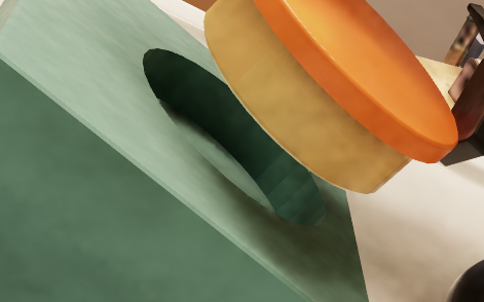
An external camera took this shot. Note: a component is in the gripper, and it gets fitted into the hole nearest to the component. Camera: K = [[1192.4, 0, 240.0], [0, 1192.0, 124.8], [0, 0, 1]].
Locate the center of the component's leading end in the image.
(290, 102)
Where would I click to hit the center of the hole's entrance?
(236, 134)
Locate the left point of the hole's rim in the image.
(148, 49)
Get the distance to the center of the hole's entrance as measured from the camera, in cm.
34.6 cm
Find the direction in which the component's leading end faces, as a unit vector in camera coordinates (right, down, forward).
[-0.68, 0.65, 0.34]
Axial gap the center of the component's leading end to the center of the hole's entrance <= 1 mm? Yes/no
No
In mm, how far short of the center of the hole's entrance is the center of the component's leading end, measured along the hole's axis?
20.2 mm
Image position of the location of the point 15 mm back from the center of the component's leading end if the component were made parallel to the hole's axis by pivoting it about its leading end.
(327, 64)
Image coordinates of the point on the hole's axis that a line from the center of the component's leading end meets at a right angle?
(283, 86)
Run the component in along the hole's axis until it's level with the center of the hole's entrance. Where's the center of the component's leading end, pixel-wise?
(241, 152)
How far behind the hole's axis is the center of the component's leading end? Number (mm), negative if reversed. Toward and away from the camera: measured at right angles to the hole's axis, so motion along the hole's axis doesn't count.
-9.0
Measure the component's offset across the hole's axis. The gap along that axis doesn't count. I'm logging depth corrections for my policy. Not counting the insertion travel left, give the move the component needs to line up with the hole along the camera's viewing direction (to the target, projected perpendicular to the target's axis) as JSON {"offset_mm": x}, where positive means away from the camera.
{"offset_mm": 9.0}
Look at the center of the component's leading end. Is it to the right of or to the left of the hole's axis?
Right
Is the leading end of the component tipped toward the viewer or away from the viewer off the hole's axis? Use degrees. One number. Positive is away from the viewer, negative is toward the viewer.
4
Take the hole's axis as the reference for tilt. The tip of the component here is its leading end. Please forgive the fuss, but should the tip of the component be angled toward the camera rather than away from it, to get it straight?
Yes
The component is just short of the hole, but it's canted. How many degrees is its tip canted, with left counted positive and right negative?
+3°
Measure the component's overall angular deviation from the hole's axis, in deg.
5
